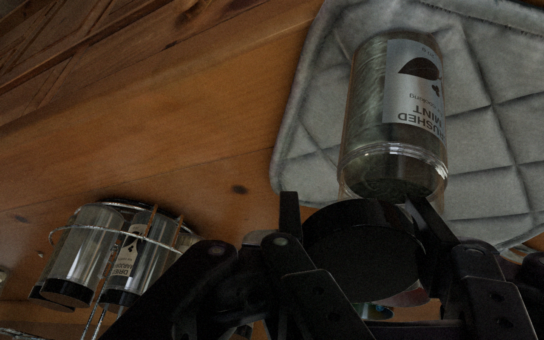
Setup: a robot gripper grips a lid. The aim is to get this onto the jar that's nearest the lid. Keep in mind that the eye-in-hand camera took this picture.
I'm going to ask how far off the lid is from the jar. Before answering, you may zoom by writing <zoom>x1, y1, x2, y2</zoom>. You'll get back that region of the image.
<zoom>220, 60, 500, 340</zoom>
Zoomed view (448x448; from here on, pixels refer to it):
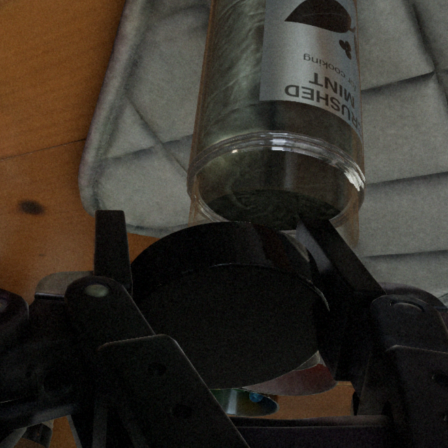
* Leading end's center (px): [218, 290]
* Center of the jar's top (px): [270, 234]
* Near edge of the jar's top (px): [276, 186]
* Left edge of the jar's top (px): [187, 227]
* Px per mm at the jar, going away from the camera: 2.1
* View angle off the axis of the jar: 58.6 degrees
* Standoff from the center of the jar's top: 17.5 mm
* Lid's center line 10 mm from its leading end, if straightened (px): [214, 330]
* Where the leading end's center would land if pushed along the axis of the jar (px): [224, 225]
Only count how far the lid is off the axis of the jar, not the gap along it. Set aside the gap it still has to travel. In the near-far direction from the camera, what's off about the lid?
It's too near the camera.
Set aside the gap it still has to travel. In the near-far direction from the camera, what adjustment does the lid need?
Move it farther from the camera.
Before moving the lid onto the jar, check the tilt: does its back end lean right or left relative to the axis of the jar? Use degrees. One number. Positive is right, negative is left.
12.2
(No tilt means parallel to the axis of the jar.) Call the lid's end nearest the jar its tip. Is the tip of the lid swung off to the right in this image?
No.
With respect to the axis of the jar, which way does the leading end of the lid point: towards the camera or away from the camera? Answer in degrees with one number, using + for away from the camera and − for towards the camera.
13.1
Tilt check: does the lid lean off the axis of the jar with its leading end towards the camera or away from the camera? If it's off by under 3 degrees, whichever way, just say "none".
Away
